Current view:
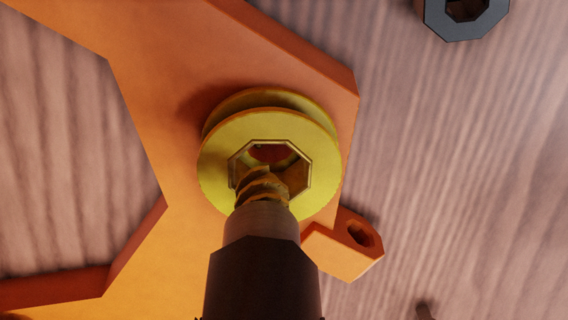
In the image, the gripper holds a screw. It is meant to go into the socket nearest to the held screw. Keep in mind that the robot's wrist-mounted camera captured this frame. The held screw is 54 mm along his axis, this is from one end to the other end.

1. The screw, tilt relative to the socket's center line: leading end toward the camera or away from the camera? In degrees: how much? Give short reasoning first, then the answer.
Leading end at [262, 183]
30 mm back along its center line: [260, 283]
If it were straight, that would be at [261, 282]
The difference has a component of 0.4 px away from the camera
At about 3.54 px/mm, that's 0.4 / 3.54 = 0.1 mm
Its back end leans asin(0.1 / 30) = 0° that way
Final answer: 0 degrees

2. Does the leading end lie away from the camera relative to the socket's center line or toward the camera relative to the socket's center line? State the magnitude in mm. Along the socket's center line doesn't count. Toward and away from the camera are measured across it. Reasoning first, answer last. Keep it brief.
Leading end at [262, 183], socket at [269, 175]
Gap along the axis ≈ 0.7 mm
Pushed straight in, it lands at [262, 181]
Its miss has a component of 6.4 px away from the camera
Scale that way ≈ 3.36 px/mm
Offset = 6.4 / 3.36 = 1.9 mm
Final answer: Away, 1.9 mm

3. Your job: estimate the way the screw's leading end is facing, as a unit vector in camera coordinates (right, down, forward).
[-0.02, -0.60, 0.80]

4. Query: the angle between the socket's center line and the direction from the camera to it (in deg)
38 degrees

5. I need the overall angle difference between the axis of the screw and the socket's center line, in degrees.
0 degrees
